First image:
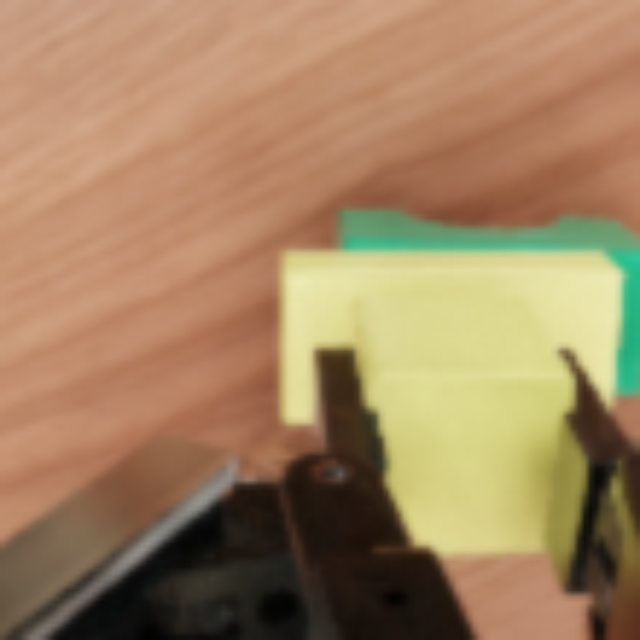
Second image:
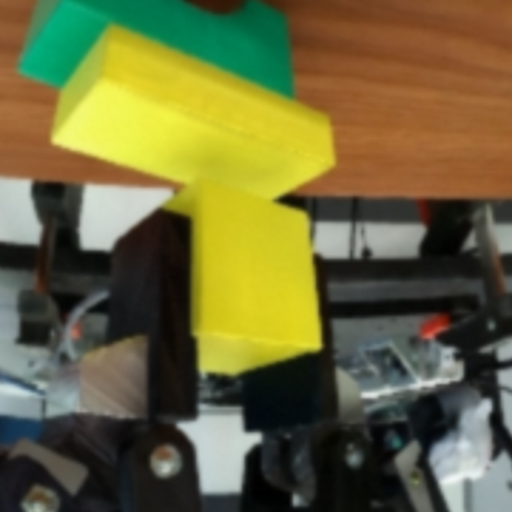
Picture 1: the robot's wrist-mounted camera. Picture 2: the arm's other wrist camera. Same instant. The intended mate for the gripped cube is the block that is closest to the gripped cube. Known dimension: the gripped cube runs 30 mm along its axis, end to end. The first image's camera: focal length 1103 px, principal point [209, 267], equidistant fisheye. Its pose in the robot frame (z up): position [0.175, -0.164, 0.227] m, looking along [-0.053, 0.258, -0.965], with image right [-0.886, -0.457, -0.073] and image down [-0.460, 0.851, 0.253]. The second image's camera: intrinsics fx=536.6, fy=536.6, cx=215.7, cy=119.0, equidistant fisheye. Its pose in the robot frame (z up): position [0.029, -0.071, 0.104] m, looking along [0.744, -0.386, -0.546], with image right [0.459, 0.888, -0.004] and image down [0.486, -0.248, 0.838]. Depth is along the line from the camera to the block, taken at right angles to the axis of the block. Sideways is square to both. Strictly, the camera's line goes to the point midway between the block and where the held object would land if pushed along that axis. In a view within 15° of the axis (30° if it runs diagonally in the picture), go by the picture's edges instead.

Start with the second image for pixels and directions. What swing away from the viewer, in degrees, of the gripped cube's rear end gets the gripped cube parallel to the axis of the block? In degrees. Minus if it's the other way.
4.7
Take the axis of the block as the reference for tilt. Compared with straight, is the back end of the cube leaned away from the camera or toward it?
Toward the camera
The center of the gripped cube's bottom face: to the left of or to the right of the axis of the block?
right
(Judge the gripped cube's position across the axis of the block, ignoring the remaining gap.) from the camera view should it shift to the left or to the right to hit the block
to the left
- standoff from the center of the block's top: 14.5 mm
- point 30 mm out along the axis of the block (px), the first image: [481, 414]
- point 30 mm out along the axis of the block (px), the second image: [193, 286]
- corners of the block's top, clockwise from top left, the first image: [281, 268], [626, 269], [611, 423], [281, 426]
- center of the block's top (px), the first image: [454, 349]
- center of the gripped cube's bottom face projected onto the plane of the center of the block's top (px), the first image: [423, 349]
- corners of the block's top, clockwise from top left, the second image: [99, 77], [338, 167], [261, 208], [48, 143]
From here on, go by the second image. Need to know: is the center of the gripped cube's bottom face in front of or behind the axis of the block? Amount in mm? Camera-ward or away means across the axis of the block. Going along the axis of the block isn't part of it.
3.1 mm behind
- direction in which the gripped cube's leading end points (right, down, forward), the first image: [0.05, -0.33, 0.94]
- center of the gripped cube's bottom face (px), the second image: [216, 222]
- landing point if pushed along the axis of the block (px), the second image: [216, 163]
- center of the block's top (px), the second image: [196, 156]
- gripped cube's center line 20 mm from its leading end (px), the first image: [451, 436]
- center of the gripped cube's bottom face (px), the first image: [433, 378]
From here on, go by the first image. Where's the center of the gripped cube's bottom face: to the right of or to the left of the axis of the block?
left
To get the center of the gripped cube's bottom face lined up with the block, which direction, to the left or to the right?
right
